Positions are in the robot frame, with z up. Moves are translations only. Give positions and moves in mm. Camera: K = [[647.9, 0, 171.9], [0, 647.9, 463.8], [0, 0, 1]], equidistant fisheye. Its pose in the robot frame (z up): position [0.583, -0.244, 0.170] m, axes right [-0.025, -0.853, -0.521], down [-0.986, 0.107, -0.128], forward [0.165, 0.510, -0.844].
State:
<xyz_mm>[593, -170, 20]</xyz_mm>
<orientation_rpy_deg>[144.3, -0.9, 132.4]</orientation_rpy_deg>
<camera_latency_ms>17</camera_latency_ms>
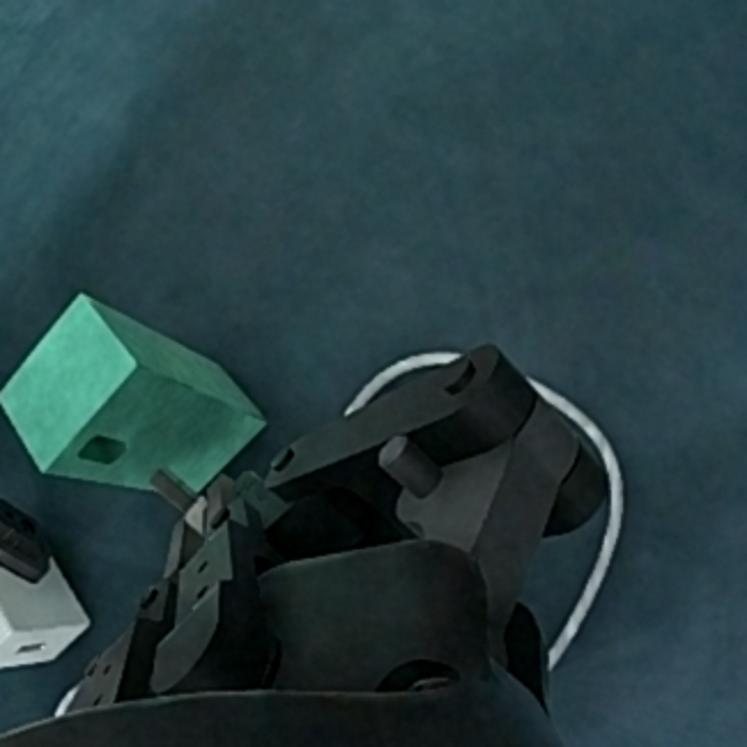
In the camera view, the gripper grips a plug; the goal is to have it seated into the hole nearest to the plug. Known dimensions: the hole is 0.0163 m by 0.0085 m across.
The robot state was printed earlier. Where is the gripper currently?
[593, -170, 20]
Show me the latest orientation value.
[144.3, -0.9, 132.4]
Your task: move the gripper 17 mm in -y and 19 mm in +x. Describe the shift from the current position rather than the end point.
[19, -17, 0]
